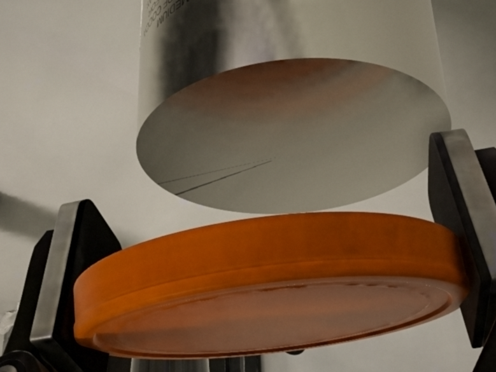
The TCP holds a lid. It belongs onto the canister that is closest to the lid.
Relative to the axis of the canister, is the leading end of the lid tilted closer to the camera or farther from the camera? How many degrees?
2° closer
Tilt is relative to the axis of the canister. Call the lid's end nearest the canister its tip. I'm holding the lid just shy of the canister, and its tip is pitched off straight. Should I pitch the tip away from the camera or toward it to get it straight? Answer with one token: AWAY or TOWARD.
AWAY
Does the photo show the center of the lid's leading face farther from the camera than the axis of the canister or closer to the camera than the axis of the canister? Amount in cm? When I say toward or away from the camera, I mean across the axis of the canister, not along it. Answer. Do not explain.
0.9 cm closer
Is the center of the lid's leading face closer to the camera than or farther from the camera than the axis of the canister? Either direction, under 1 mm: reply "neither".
Closer
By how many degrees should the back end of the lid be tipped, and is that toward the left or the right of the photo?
5°, toward the left.
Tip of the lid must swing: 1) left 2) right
2
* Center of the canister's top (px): (288, 154)
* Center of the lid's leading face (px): (263, 281)
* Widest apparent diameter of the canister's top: 317 px
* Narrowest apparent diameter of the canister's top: 155 px
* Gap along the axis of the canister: 3.4 cm
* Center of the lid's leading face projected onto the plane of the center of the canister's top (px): (257, 137)
